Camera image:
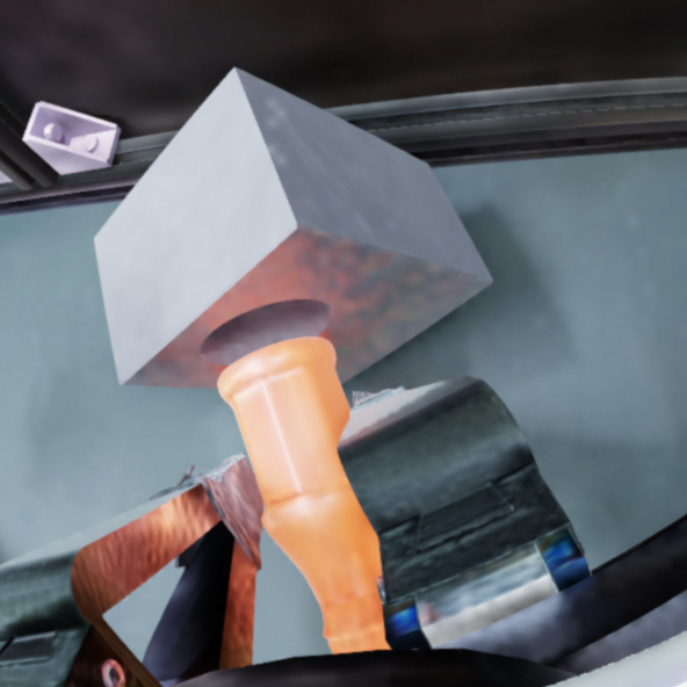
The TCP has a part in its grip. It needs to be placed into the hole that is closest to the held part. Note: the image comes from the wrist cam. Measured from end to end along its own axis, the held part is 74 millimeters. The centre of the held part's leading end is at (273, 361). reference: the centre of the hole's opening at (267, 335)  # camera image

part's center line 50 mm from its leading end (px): (344, 553)
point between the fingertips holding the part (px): (308, 441)
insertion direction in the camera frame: [-0.31, -0.79, 0.53]
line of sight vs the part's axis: 73 degrees
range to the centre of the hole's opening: 13.6 cm
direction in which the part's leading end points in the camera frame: [-0.33, -0.82, 0.47]
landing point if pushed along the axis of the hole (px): (271, 356)
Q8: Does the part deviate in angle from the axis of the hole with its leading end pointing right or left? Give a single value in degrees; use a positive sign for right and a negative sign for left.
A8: -1
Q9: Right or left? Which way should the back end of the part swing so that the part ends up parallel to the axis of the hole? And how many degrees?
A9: left, 1 degree
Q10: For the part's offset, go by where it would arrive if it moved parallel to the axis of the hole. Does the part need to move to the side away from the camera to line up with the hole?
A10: No
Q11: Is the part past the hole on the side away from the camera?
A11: Yes
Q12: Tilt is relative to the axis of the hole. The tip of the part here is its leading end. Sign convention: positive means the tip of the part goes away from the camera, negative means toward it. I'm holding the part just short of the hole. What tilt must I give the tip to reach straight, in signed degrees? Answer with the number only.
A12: 4
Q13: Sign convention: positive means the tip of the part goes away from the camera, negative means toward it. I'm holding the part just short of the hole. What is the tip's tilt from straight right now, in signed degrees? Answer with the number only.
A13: -4
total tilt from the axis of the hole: 4 degrees
